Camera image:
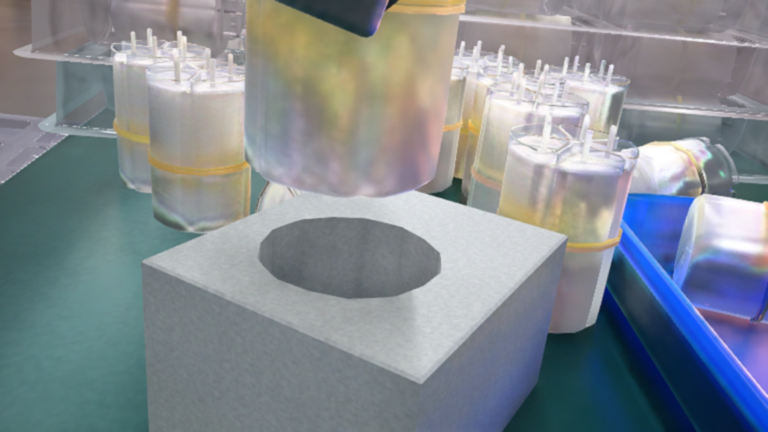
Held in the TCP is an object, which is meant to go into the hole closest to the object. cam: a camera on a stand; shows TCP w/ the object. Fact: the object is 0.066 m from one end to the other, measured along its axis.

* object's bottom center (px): (341, 166)
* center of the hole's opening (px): (350, 252)
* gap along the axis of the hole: 23.4 mm
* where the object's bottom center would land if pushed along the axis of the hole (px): (333, 270)
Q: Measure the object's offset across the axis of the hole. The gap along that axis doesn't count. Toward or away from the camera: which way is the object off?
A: Toward the camera
